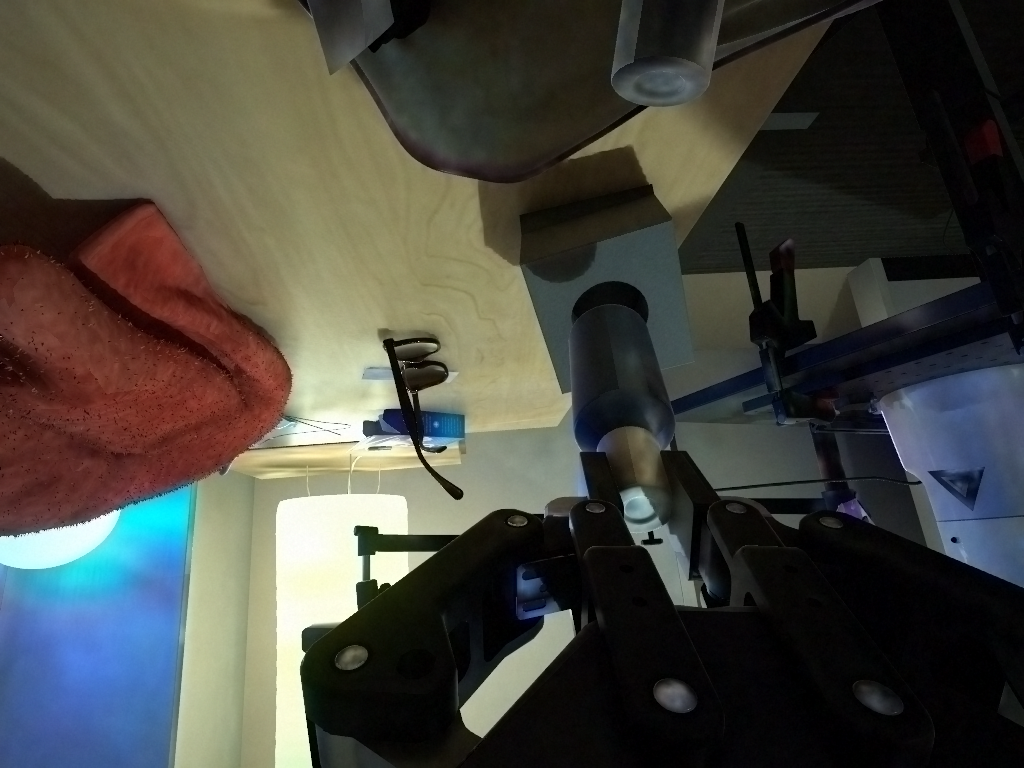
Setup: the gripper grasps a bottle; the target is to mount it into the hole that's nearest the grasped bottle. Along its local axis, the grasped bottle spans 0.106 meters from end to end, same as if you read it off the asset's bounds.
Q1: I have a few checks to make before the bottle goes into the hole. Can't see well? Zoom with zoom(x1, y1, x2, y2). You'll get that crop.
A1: zoom(400, 150, 810, 560)
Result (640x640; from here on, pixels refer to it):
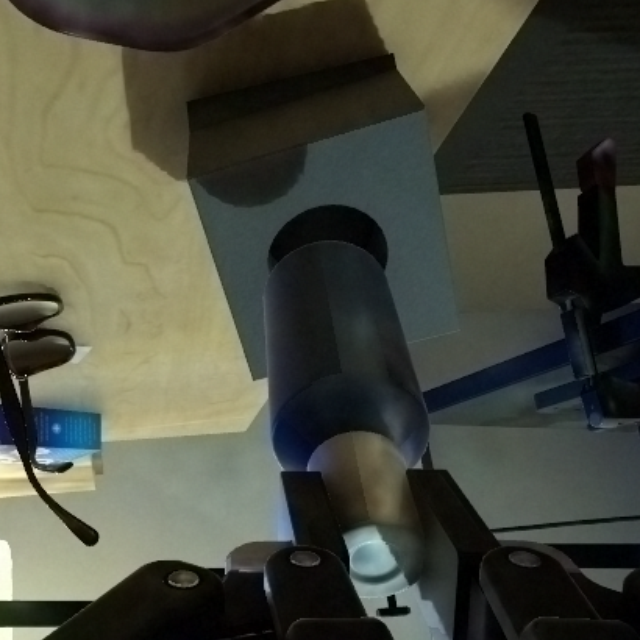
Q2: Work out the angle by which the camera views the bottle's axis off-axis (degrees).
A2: 29 degrees
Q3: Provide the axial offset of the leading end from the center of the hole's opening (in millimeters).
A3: 31 mm
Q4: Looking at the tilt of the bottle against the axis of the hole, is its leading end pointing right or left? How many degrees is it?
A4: Right, 1 degree
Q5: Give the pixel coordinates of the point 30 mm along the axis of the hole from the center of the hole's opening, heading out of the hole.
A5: (339, 303)
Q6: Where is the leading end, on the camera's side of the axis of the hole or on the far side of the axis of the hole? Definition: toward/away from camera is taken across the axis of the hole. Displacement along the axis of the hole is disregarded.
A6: Camera's side
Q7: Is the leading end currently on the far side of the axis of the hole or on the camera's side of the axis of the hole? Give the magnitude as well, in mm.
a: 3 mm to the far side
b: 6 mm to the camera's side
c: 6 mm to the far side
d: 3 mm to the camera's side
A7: b
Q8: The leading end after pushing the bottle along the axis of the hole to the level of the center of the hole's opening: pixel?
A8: (313, 246)
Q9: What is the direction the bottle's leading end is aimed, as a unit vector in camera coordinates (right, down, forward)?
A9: [0.05, -0.55, 0.83]
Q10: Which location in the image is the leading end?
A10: (324, 292)
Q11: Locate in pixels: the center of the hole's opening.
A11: (327, 259)
